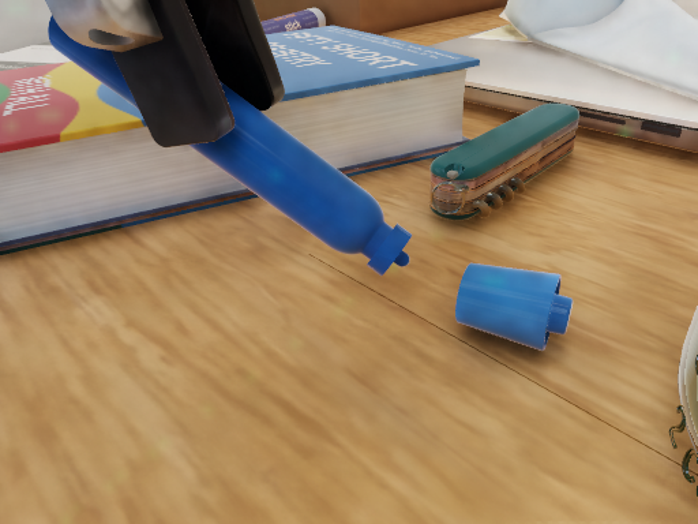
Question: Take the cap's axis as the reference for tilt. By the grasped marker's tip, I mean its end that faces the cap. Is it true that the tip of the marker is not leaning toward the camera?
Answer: Yes
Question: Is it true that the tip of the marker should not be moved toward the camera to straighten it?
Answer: No
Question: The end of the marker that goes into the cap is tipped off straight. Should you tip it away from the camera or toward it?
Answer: toward
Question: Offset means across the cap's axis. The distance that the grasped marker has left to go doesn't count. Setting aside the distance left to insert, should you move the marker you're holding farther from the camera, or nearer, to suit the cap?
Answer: Farther
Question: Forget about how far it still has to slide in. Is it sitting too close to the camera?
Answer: Yes
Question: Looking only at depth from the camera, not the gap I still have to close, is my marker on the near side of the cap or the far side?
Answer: It's on the near side.
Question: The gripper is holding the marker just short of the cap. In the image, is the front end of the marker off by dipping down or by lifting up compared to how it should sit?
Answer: down
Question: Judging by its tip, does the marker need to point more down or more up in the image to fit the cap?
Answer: up
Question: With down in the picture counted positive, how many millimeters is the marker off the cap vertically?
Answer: -4.0 mm
